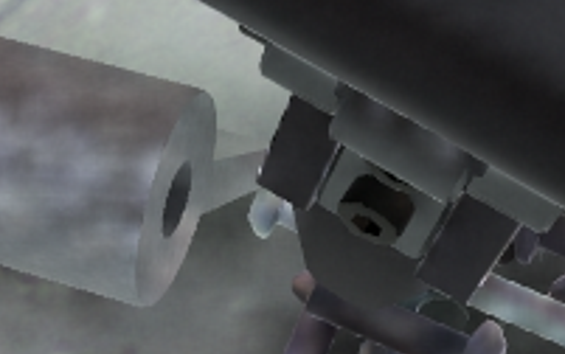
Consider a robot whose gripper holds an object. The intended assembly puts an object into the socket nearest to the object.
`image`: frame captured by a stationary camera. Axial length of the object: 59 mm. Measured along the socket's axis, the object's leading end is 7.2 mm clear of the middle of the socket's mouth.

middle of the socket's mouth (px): (177, 199)
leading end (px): (256, 195)
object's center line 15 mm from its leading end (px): (398, 255)
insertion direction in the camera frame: [-0.88, -0.26, 0.41]
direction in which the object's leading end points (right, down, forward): [-0.82, -0.38, 0.43]
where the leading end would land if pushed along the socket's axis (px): (186, 176)

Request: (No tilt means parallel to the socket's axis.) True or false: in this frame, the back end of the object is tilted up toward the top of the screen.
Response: False

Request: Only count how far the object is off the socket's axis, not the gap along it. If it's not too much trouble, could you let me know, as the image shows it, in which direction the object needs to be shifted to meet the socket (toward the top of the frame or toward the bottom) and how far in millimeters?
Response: Toward the bottom of the frame, 2.5 mm

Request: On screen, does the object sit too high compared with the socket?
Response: Yes
